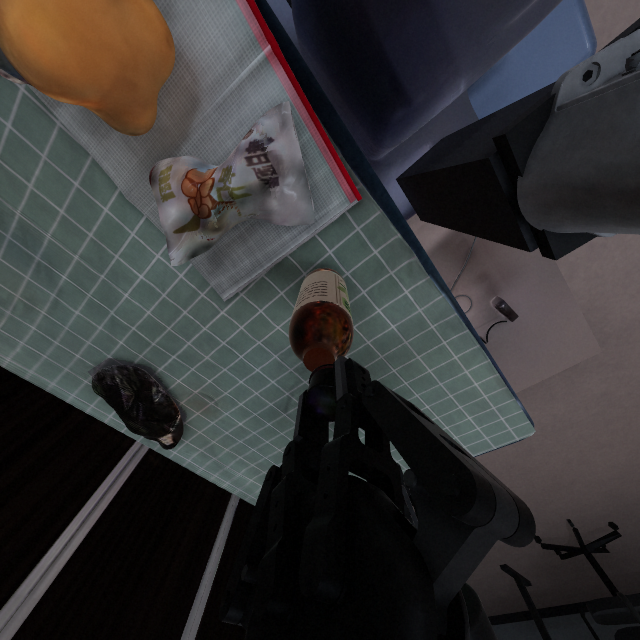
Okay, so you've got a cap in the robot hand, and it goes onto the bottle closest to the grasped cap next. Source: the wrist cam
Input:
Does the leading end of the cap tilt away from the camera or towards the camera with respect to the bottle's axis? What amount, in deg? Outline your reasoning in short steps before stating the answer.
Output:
If it were straight, the cap would be seen about 43° from end-on
It's seen about 38° from end-on
Its tail end leans 43 - 38 = 5° towards the camera, so its leading end points away from the camera
Answer: 5 degrees away

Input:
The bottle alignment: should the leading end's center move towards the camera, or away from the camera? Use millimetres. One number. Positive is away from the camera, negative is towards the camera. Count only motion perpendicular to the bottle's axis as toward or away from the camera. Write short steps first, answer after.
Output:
Leading end at (332,383), bottle at (319,361)
Gap along the axis ≈ 28.7 mm
Pushed straight on, it lands at (332,358)
Its miss has a component of 2.6 px towards the camera
Scale that way ≈ 0.97 px/mm
Offset = 2.6 / 0.97 = 2.7 mm
Answer: +2.7

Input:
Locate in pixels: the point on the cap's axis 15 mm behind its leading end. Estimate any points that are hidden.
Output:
(329,398)

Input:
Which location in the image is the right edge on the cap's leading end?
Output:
(356,386)

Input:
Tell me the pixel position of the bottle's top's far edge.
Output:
(319,373)

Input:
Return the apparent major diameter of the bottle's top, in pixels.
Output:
32

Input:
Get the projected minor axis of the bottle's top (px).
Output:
25
